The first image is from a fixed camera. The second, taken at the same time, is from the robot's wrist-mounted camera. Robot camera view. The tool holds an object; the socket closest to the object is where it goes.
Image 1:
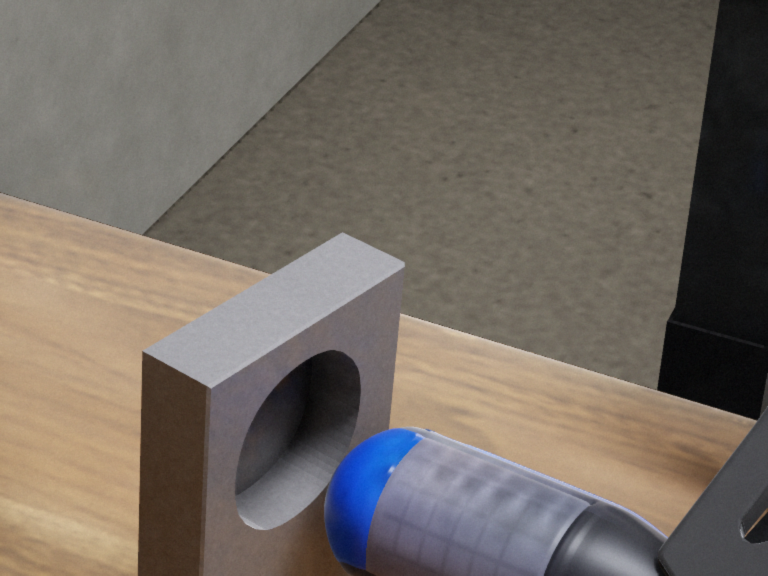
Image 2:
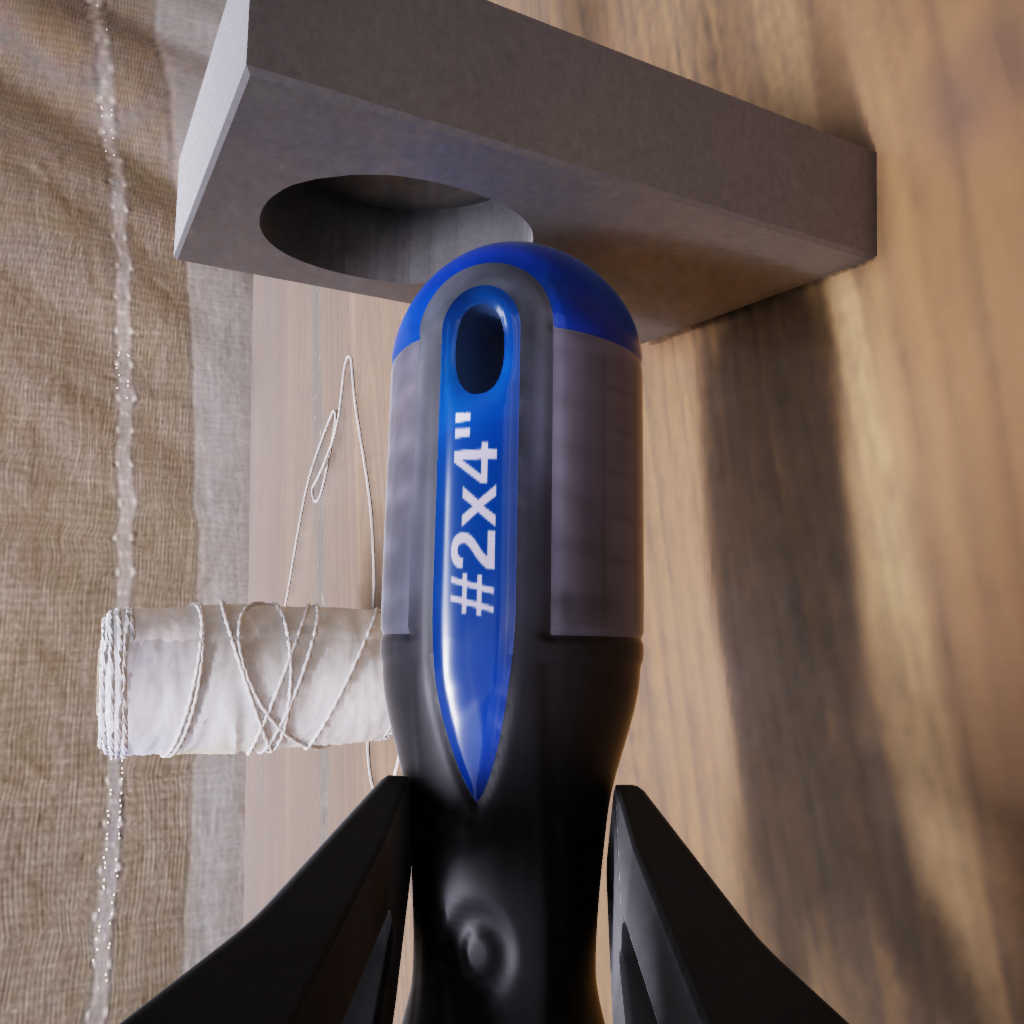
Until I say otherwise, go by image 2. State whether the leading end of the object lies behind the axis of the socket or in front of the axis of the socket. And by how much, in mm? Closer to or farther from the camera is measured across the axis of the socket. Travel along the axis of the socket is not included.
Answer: 3.1 mm in front

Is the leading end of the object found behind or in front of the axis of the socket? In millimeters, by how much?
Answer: 3.1 mm in front

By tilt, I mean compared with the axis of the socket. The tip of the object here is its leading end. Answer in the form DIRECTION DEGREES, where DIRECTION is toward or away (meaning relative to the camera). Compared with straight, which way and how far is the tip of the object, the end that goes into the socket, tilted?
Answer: away 6

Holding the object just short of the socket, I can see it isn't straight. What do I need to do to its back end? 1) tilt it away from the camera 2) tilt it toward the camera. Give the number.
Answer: 1
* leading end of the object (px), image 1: [341, 484]
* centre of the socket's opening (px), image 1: [299, 440]
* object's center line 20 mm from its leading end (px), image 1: [426, 520]
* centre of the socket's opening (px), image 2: [397, 237]
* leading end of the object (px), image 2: [517, 260]
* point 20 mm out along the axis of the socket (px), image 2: [392, 375]
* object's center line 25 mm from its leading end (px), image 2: [514, 433]
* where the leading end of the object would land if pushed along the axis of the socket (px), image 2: [518, 236]
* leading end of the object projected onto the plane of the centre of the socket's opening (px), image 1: [327, 476]

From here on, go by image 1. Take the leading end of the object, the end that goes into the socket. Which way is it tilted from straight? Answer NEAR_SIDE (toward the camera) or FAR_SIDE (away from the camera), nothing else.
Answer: NEAR_SIDE
